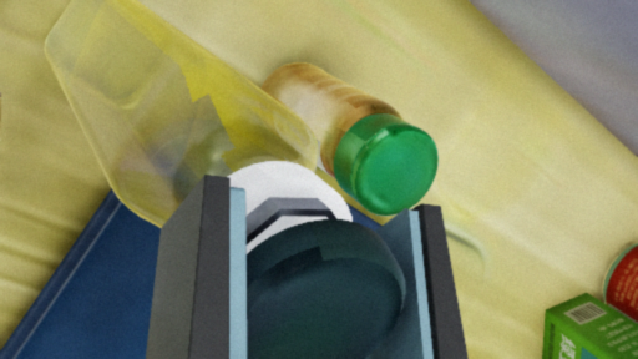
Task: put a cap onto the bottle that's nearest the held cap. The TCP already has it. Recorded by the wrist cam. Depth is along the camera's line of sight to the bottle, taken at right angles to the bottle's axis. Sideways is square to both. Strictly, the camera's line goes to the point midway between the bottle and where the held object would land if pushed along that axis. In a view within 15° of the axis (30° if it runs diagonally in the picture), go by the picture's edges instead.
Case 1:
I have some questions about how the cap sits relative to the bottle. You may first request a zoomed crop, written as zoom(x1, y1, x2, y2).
zoom(160, 109, 410, 359)
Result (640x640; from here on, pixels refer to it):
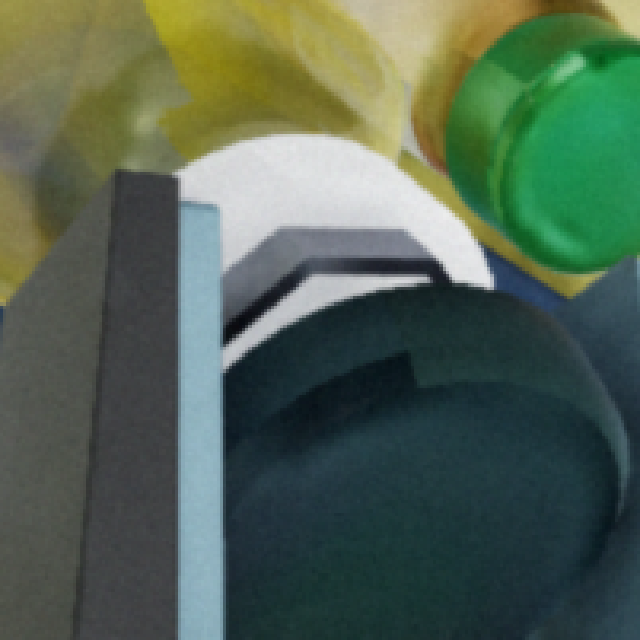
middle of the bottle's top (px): (341, 413)
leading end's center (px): (379, 461)
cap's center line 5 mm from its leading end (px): (400, 509)
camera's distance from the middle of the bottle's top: 13.2 cm
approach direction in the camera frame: [-0.43, -0.36, 0.82]
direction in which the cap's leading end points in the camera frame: [-0.29, -0.52, 0.80]
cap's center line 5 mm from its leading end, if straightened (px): (410, 498)
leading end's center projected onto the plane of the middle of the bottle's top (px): (340, 416)
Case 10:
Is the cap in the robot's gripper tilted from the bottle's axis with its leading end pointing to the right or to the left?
right
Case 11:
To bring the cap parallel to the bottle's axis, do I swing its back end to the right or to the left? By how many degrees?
right, 12°
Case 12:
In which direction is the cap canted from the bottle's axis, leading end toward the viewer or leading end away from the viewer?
toward
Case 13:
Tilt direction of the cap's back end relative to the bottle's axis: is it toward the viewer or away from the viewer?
away
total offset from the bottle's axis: 0.2 mm
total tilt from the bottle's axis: 12°
